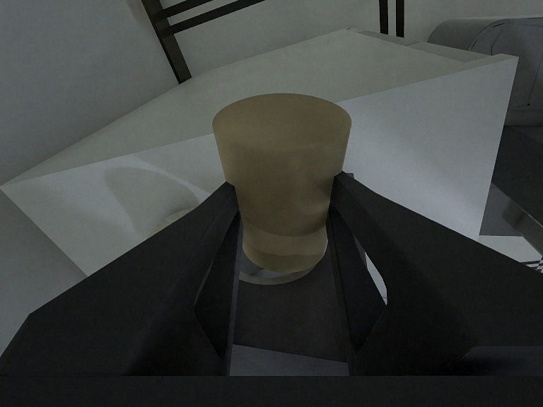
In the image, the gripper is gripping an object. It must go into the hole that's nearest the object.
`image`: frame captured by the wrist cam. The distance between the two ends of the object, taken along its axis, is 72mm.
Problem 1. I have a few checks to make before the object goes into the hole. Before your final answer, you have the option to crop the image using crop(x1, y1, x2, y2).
crop(150, 0, 480, 330)
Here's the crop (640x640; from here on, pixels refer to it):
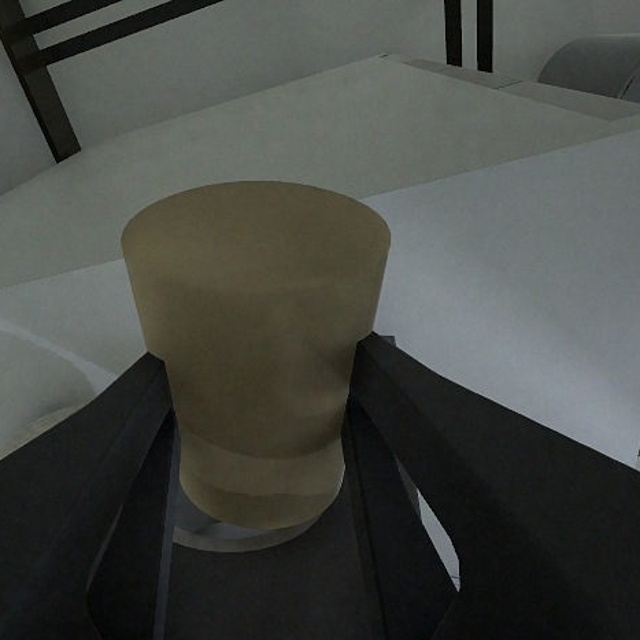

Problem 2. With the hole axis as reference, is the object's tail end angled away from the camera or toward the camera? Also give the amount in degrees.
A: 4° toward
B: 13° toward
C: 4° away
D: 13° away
B

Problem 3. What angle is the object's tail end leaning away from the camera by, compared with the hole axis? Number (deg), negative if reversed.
-13

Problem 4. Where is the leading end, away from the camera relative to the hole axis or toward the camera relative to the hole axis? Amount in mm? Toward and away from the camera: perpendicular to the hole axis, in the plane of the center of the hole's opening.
Toward, 4.7 mm

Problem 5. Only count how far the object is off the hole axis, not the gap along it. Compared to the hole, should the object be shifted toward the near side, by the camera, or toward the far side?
Toward the far side, 4.7 mm.

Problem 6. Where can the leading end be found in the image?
(259, 472)

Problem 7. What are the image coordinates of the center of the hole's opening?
(229, 487)

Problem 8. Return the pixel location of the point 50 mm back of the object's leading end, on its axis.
(257, 328)

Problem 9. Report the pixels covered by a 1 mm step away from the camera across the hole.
2.6

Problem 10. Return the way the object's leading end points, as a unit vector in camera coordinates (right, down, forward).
[0.04, 0.67, 0.75]

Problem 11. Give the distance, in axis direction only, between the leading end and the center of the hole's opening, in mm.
9.9 mm

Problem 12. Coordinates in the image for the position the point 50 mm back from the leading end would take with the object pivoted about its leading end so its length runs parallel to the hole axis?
(253, 298)

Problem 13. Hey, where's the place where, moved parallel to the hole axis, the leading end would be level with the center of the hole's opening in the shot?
(260, 498)

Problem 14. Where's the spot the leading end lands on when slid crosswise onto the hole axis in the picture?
(227, 462)
